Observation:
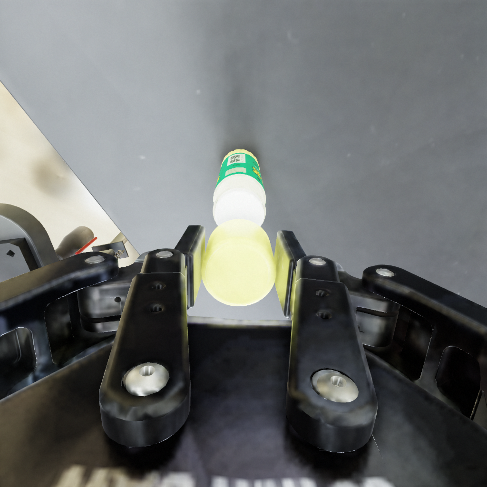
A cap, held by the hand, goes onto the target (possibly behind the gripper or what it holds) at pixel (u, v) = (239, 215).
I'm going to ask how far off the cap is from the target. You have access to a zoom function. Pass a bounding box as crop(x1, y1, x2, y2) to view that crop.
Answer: crop(150, 160, 330, 340)
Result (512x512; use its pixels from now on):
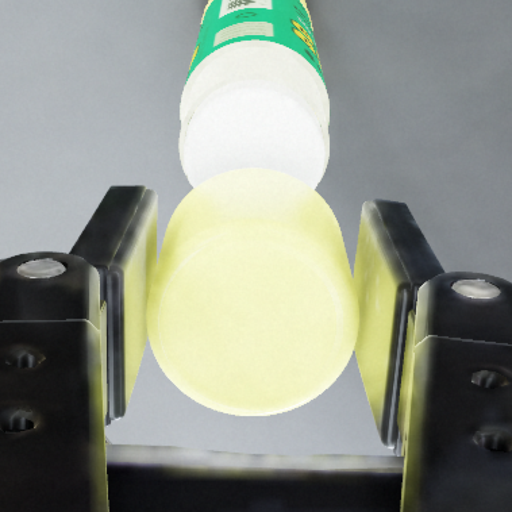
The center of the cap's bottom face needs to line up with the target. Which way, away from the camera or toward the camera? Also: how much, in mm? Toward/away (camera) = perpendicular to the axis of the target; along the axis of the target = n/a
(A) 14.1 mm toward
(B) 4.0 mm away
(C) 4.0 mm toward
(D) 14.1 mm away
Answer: A
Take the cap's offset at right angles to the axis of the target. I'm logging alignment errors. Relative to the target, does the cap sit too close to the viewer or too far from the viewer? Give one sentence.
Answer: It sits too far from the viewer.
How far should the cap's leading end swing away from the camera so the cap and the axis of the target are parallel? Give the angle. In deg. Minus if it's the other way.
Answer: -6
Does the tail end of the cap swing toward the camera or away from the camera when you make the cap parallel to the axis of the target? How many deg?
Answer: away, 6 degrees
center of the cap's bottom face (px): (253, 255)
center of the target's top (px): (254, 157)
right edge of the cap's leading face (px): (343, 256)
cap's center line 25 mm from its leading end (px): (252, 313)
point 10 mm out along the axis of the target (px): (254, 178)
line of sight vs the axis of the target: 20 degrees
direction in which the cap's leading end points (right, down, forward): [-0.01, -0.33, 0.95]
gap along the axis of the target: 9.8 mm
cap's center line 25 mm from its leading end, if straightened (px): (252, 329)
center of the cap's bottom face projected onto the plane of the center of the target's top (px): (253, 231)
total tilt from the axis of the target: 6 degrees
